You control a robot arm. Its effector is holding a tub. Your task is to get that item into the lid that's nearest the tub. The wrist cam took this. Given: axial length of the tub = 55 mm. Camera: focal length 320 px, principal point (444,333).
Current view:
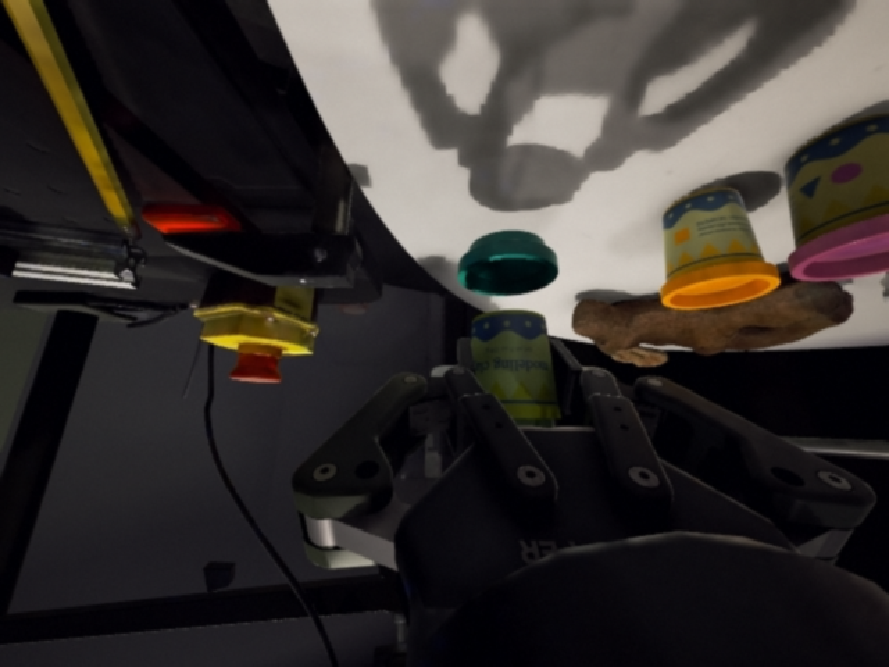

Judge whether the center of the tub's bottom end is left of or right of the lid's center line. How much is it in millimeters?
Left, 0.1 mm
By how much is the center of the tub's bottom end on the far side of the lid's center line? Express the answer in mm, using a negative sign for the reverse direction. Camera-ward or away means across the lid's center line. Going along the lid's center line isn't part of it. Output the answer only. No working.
5.9
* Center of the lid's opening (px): (506,278)
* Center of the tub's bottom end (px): (507,320)
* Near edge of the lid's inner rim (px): (506,258)
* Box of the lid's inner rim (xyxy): [465, 258, 550, 294]
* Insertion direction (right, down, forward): [0.02, -0.97, 0.25]
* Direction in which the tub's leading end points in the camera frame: [0.01, -0.97, 0.25]
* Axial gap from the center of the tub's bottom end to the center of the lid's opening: 20.7 mm
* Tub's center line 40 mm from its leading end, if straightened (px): (510,398)
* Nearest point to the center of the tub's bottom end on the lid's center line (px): (508,316)
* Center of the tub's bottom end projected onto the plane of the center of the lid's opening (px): (506,283)
